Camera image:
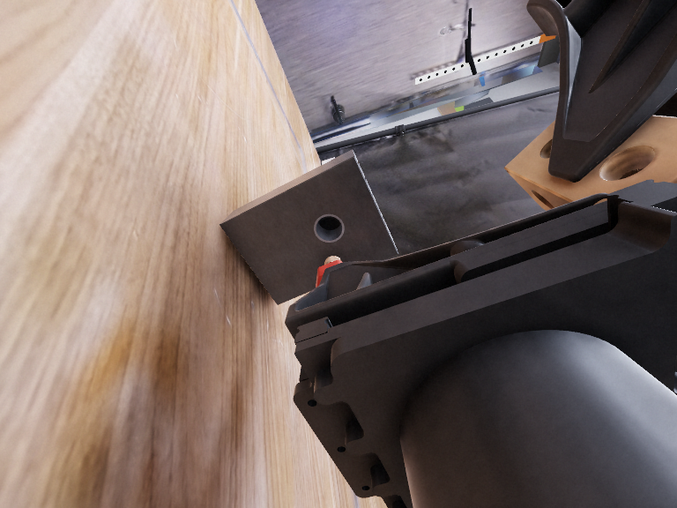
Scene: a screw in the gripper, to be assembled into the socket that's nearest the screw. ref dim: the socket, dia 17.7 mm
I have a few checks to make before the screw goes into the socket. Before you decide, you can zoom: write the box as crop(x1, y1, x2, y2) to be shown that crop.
crop(270, 180, 400, 310)
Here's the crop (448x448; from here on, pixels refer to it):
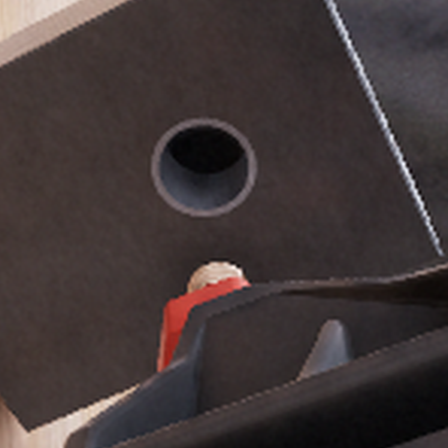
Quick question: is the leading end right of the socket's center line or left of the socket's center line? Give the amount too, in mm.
4.0 mm right
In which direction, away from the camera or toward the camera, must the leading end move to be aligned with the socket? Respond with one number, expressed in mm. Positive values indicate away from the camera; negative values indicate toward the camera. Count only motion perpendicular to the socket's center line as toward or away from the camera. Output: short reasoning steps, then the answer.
Leading end at (218, 288), socket at (203, 168)
Gap along the axis ≈ 6.9 mm
Pushed straight in, it lands at (218, 272)
Its miss has a component of 102.7 px away from the camera
Scale that way ≈ 4.53 px/mm
Offset = 102.7 / 4.53 = 22.7 mm
Answer: -22.7
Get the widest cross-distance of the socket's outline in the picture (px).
90
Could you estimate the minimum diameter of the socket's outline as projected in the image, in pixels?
84
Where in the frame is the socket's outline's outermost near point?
(205, 125)
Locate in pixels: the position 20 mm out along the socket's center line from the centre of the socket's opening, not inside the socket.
(200, 210)
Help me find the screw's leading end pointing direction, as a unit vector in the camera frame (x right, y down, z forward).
[-0.08, -0.40, 0.91]
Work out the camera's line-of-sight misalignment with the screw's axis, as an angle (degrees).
26
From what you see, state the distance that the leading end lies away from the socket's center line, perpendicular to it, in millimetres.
23.0
